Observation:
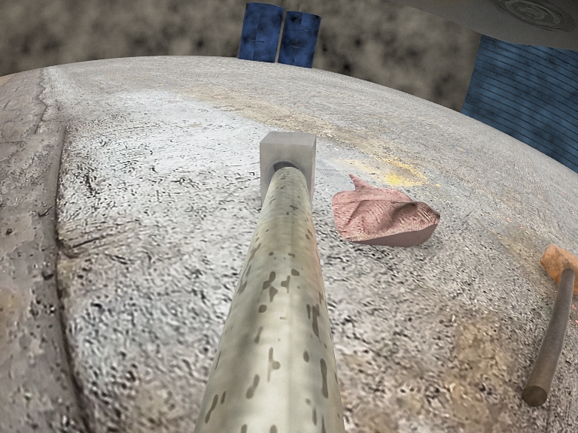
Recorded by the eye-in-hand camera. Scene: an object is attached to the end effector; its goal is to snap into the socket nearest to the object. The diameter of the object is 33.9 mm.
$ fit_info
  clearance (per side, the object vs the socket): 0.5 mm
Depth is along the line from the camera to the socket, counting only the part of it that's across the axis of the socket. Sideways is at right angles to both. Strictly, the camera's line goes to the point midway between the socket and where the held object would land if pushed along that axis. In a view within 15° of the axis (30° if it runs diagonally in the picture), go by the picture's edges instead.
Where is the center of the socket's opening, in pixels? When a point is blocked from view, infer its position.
(284, 177)

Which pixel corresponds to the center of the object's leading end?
(288, 184)

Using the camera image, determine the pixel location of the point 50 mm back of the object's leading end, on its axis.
(287, 199)

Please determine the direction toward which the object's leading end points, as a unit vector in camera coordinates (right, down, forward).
[0.02, -0.34, 0.94]

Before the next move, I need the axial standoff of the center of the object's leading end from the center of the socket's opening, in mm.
18.9 mm

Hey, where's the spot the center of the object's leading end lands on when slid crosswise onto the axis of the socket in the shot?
(280, 185)

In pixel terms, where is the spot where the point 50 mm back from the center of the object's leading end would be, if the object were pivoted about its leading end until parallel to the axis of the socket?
(278, 209)

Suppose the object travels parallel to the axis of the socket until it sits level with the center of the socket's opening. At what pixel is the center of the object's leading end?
(291, 176)

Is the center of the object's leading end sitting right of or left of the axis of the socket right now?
Right

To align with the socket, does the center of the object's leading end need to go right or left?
Left

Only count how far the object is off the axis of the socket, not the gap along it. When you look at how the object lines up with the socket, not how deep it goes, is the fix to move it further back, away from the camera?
Yes

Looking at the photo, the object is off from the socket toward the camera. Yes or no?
Yes

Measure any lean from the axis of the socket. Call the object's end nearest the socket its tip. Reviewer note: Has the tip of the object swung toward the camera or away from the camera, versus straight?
The tip has swung 13° away from the camera.

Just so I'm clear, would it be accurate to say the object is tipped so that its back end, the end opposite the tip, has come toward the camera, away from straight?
Yes

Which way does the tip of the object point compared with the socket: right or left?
Left

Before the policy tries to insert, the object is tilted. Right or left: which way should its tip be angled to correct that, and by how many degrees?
Right, 4 degrees
